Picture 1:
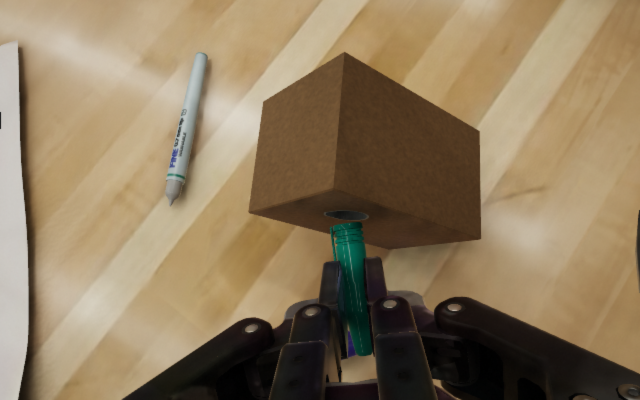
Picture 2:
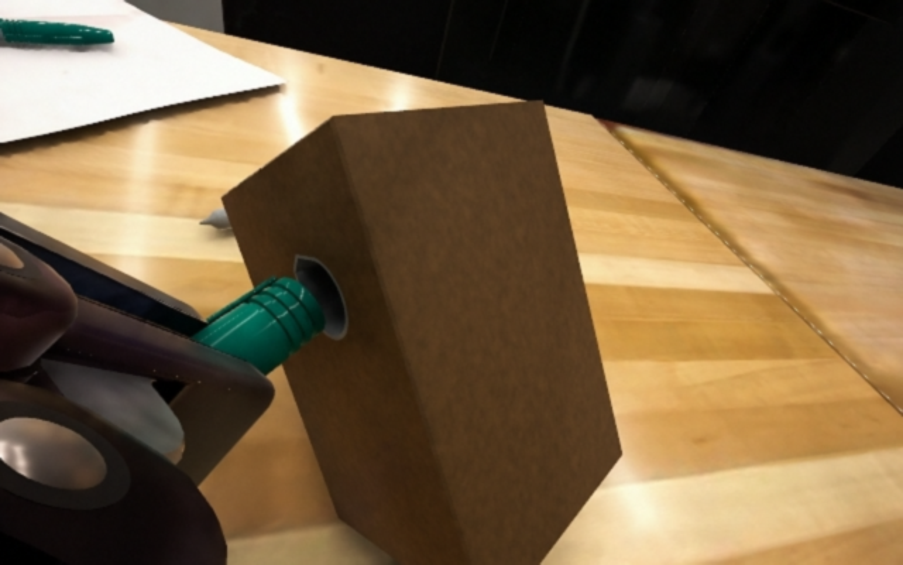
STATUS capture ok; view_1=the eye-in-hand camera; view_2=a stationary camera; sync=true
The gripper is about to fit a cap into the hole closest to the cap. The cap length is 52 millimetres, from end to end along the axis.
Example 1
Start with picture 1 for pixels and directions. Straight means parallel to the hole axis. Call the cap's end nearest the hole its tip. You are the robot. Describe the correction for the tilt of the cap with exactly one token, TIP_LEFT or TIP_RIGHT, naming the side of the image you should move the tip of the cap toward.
TIP_RIGHT
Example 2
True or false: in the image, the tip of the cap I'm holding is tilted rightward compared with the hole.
False
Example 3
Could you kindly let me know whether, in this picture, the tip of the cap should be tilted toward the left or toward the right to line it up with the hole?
The tip should be tilted toward the right.
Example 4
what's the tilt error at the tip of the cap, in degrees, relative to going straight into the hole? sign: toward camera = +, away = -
+9°
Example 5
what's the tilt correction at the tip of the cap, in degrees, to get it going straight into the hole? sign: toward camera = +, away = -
-9°
